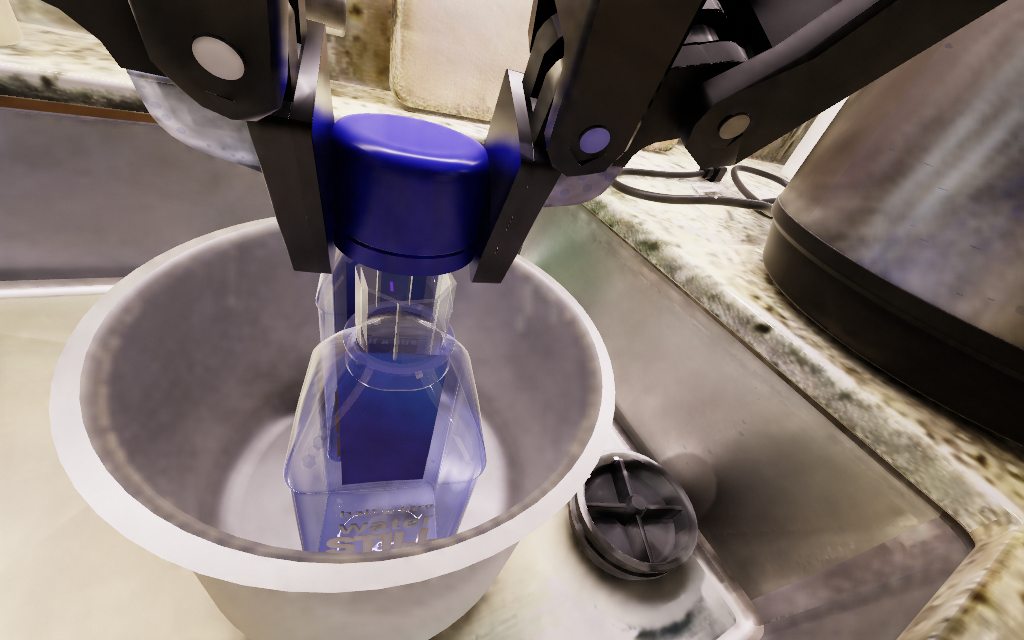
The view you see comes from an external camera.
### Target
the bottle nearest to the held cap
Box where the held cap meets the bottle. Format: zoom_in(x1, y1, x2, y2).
zoom_in(220, 70, 530, 380)
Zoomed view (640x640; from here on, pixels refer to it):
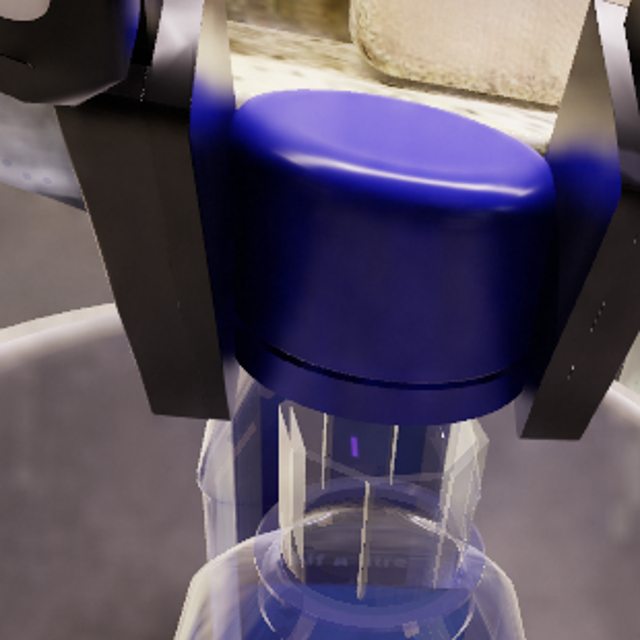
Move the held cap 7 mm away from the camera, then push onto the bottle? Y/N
Yes. It's already straight, so go ahead.
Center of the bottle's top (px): (387, 422)
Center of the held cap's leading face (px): (387, 346)
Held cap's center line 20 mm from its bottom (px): (402, 158)
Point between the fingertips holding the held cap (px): (386, 347)
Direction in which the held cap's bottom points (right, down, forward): [-0.23, 0.77, 0.59]
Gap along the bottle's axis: 15 mm
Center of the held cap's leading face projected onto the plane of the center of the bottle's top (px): (377, 453)
